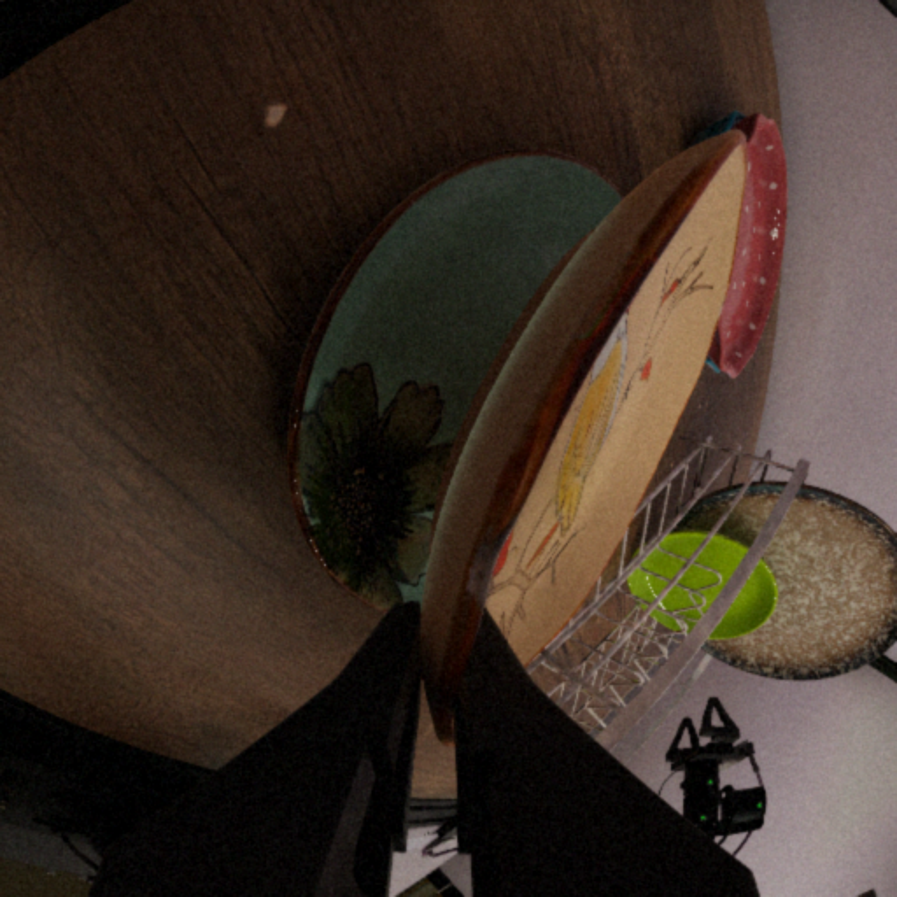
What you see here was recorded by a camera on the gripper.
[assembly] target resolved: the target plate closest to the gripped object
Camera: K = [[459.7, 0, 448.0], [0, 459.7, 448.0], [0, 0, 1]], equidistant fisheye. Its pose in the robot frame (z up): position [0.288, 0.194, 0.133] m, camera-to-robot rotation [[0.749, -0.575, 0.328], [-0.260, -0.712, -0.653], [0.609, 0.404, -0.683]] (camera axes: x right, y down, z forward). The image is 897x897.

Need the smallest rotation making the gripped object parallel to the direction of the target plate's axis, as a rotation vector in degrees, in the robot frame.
[-13, -10, 0]

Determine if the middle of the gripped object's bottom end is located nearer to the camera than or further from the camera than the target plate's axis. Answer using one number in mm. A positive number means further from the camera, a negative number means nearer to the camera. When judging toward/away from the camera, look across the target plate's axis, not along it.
-22.7

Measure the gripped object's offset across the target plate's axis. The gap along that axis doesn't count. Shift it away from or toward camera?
Away

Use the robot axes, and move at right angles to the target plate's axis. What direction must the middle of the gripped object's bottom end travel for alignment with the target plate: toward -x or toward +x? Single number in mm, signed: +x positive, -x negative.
13.1

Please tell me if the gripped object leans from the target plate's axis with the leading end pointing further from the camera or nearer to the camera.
Nearer

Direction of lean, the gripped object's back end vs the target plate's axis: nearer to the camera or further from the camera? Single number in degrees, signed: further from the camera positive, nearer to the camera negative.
16

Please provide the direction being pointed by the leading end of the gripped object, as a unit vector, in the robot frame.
[-0.17, 0.22, -0.96]
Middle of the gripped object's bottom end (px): (568, 426)
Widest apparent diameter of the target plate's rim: 467 px
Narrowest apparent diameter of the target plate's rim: 314 px
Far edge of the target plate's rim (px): (621, 456)
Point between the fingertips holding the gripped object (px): (438, 622)
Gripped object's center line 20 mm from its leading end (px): (622, 454)
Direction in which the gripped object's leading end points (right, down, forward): [-0.77, -0.45, 0.46]
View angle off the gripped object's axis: 75°
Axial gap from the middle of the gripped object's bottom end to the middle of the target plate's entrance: 31.4 mm
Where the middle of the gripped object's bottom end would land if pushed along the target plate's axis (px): (502, 394)
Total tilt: 16°
